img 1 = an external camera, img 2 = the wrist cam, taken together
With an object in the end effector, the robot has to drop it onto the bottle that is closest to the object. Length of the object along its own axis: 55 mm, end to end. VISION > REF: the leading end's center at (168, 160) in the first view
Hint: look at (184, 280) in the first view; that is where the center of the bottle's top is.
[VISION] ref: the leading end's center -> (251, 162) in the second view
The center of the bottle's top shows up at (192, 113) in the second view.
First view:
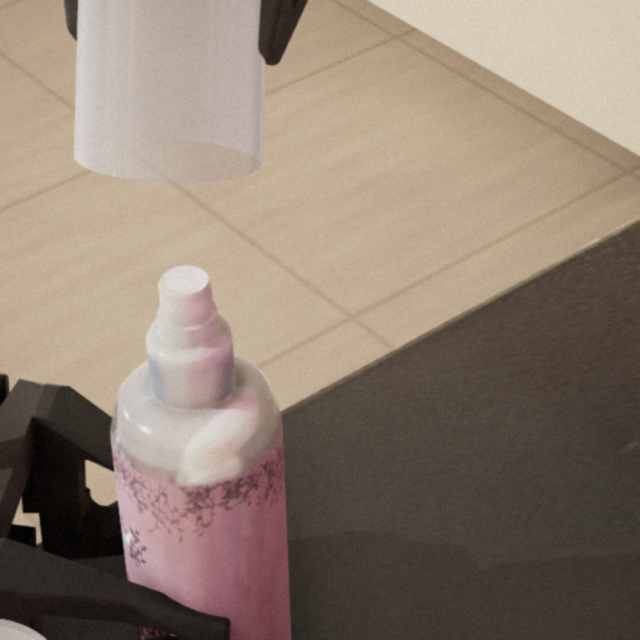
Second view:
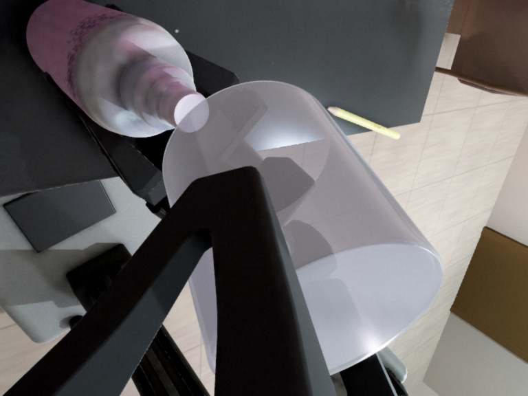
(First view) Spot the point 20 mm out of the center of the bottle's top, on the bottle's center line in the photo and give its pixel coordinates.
(179, 222)
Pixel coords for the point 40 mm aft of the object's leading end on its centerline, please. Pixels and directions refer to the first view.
(172, 11)
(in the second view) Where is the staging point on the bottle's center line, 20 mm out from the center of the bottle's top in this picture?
(221, 130)
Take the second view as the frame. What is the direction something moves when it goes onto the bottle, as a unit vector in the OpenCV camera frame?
[-0.60, -0.42, 0.69]
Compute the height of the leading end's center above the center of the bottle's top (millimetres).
38 mm
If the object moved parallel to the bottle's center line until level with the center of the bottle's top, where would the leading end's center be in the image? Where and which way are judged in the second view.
(189, 123)
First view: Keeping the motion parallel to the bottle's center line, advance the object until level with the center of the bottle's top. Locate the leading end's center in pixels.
(179, 273)
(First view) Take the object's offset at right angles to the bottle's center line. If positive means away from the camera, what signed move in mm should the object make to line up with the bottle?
-3 mm
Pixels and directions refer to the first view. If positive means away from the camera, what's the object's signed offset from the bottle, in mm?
+3 mm
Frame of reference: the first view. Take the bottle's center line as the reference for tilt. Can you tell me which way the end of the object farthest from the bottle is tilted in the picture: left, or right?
Right
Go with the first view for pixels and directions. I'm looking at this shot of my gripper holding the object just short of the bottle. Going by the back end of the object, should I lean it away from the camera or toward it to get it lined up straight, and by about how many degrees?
Toward the camera, 20°
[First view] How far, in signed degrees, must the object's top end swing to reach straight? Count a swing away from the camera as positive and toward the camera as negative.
-20°
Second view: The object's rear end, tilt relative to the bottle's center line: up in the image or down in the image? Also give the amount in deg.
Down, 20 degrees
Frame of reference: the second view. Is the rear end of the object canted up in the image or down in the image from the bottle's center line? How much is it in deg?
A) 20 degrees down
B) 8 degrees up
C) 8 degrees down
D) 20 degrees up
A
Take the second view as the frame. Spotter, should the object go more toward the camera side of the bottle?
Yes
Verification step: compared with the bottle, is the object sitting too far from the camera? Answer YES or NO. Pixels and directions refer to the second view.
YES
